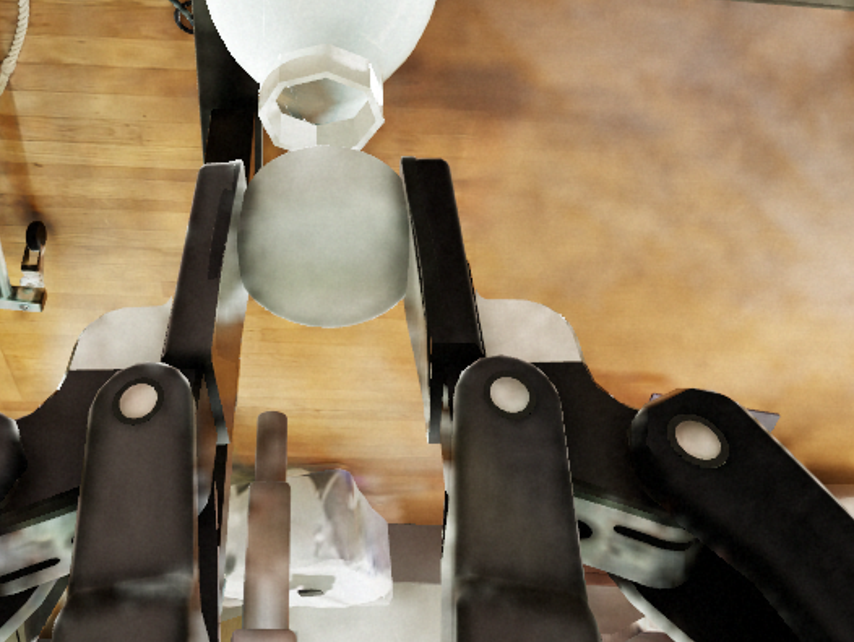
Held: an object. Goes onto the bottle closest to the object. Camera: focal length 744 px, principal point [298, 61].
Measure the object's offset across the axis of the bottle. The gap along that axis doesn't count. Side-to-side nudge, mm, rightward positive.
-0.7 mm

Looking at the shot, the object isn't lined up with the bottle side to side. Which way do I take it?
Left

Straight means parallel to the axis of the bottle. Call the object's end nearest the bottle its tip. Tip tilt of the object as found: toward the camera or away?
As found, the tip is tilted 13° away from the camera.

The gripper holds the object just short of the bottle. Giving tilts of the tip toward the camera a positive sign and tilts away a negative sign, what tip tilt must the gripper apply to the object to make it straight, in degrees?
+13°

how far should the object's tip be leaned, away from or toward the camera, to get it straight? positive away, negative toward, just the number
-13°

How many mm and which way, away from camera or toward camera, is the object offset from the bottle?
1.7 mm toward the camera.
